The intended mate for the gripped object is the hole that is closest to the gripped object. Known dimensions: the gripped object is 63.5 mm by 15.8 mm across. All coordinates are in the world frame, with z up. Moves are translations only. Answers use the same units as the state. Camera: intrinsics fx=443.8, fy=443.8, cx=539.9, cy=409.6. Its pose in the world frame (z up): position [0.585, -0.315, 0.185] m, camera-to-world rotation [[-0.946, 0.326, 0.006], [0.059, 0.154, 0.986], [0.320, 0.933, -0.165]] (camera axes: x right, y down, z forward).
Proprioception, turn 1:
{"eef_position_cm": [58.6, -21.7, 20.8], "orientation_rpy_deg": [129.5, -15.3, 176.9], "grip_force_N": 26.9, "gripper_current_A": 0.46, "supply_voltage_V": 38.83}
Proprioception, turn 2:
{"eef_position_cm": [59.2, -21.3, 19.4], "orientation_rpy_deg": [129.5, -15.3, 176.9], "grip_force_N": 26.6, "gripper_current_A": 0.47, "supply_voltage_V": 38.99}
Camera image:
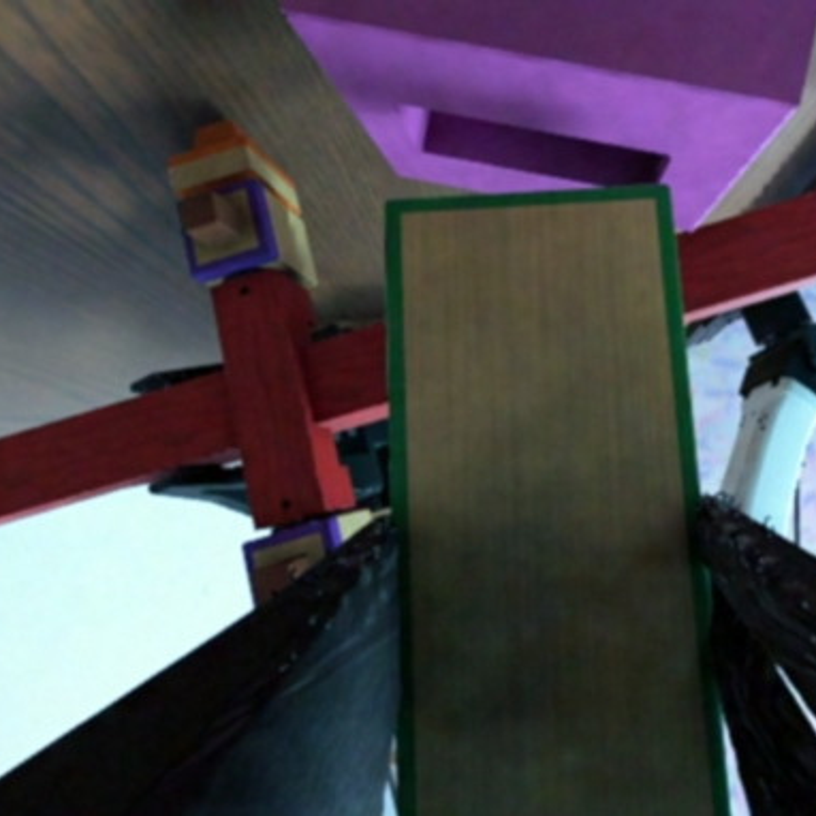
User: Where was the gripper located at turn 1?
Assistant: [58.6, -21.7, 20.8]
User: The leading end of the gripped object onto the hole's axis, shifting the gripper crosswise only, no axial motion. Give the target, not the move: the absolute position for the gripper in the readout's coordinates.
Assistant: [59.5, -20.0, 19.0]
